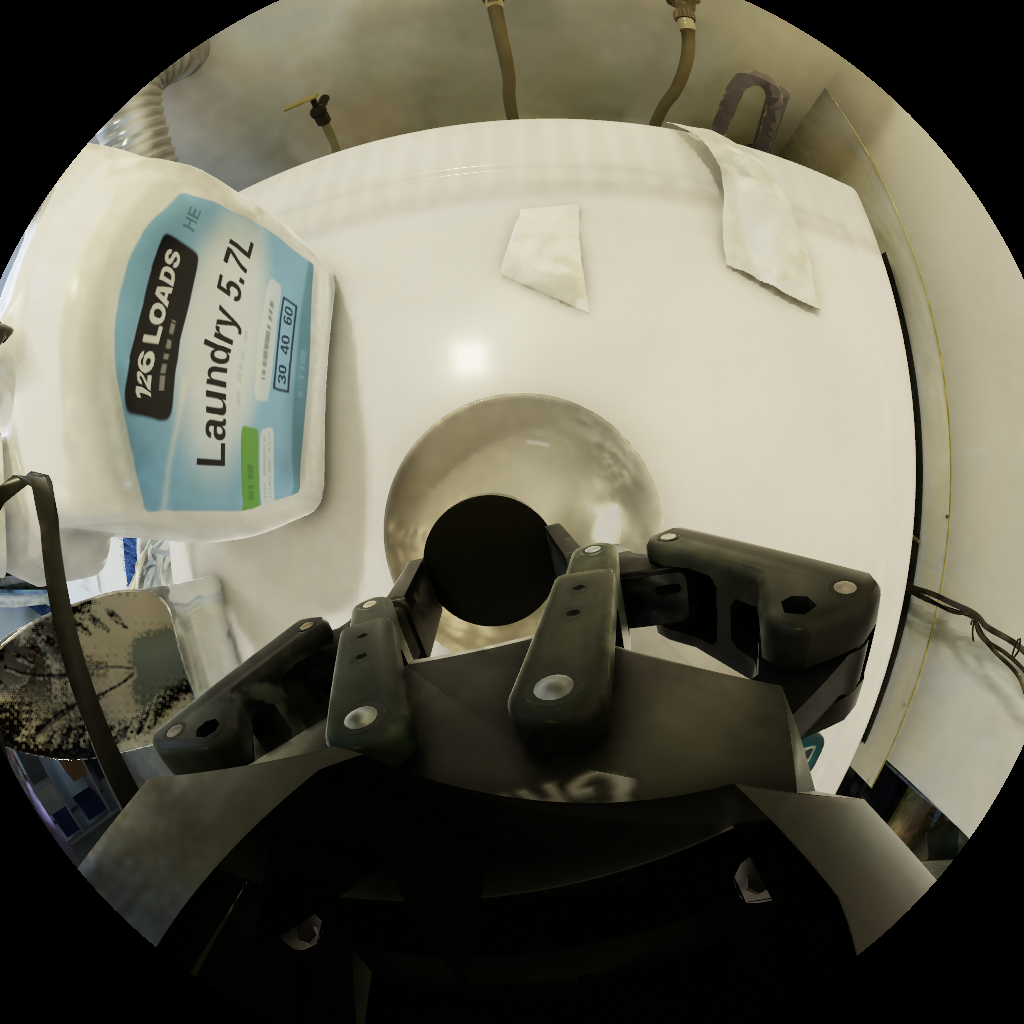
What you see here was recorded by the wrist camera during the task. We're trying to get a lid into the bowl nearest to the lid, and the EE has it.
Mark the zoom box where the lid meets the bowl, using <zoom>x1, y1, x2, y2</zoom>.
<zoom>200, 180, 790, 770</zoom>
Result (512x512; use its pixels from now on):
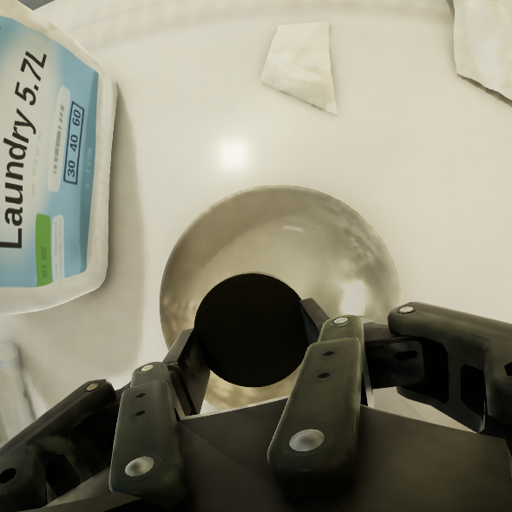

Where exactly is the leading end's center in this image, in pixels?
[253, 325]

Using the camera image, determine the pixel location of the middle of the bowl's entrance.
[277, 311]

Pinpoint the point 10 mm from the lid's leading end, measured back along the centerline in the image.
[252, 330]

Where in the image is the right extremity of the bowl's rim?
[399, 311]

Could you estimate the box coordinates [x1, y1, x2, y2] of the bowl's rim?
[164, 189, 398, 423]

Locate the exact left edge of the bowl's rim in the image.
[162, 308]

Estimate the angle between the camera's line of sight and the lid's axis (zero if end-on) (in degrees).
13 deg

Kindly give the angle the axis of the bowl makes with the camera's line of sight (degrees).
9 deg

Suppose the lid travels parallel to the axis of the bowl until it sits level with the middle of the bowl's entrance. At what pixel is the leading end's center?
[262, 314]

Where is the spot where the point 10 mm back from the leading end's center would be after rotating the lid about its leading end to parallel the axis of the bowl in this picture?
[249, 329]

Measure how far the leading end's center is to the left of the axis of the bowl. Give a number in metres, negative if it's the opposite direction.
0.0083

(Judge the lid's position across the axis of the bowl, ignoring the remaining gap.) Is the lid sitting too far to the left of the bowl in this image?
Yes

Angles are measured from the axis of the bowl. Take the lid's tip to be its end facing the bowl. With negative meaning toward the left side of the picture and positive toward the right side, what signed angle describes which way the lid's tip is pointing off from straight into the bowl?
-7°

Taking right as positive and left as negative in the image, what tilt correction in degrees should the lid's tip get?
7°

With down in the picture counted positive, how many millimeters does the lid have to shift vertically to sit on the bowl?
-2.0 mm

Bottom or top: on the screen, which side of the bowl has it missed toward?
bottom
